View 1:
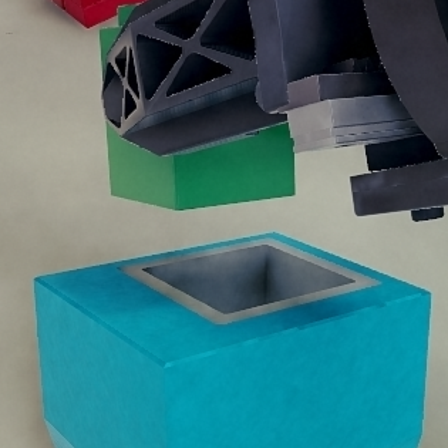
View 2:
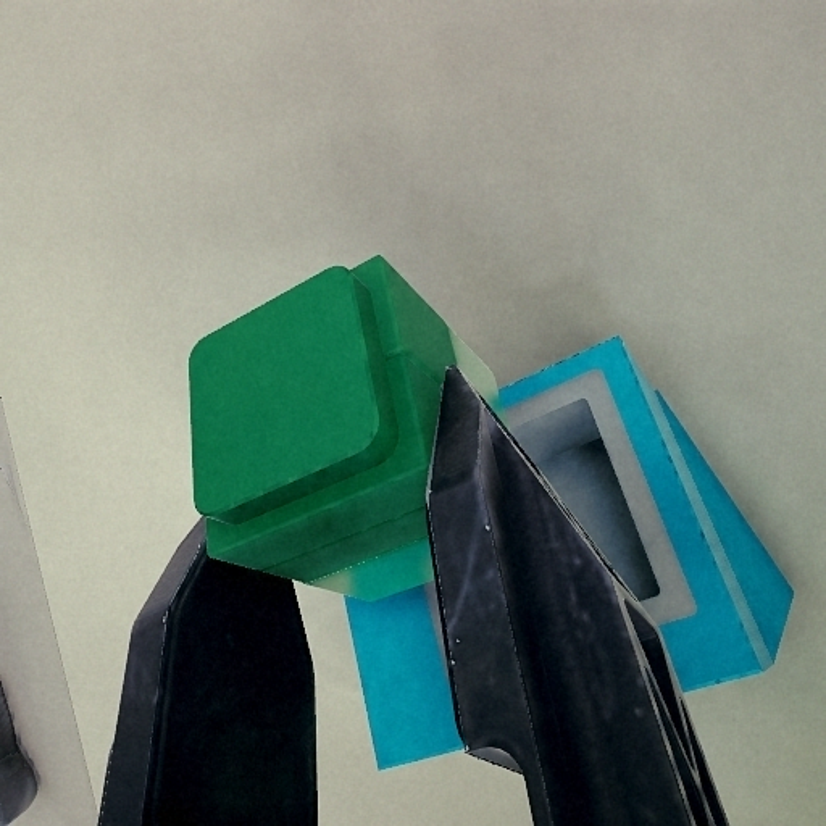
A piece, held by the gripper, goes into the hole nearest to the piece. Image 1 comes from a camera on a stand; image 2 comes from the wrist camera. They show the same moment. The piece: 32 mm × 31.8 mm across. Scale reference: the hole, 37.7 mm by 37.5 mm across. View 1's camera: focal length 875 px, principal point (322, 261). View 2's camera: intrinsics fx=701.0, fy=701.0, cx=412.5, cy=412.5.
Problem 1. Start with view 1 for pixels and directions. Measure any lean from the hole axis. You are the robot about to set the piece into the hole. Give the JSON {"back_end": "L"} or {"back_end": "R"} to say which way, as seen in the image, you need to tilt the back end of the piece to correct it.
{"back_end": "R"}

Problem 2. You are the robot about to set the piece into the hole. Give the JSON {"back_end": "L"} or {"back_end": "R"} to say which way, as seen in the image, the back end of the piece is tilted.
{"back_end": "L"}

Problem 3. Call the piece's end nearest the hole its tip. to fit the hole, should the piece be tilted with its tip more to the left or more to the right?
left

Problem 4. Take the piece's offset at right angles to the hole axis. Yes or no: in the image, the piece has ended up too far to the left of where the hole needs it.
Yes

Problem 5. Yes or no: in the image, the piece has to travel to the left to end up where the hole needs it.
No

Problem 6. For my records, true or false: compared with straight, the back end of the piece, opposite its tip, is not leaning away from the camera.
False

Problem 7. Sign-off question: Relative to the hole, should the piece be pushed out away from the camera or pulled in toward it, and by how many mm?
In toward the camera, 2.0 mm
